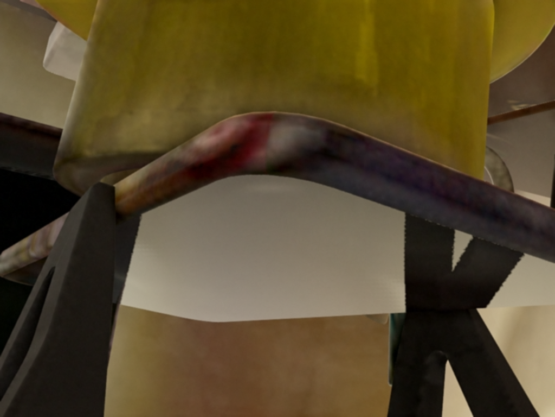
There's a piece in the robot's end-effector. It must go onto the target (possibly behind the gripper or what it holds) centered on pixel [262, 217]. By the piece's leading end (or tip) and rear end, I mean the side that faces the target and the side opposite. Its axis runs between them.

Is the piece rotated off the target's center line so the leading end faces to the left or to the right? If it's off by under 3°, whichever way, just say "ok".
ok

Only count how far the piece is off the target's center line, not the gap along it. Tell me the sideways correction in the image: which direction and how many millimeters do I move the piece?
Right, 5.9 mm

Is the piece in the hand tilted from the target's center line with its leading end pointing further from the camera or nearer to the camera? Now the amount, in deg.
Further, 5.3°

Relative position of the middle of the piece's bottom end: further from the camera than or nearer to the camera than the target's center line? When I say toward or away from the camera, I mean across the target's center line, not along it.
Further

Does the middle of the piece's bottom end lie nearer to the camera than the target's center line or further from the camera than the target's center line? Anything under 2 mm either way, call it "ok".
Further
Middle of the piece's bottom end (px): [231, 252]
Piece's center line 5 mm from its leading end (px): [227, 272]
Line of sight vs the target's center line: 79.4°
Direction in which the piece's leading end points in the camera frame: [0.14, -0.95, 0.29]
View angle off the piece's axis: 77.5°
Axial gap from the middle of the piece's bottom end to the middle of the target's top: 8.3 mm
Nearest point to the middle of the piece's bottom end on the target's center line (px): [256, 253]
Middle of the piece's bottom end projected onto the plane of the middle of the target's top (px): [237, 217]
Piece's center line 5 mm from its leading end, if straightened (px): [227, 273]
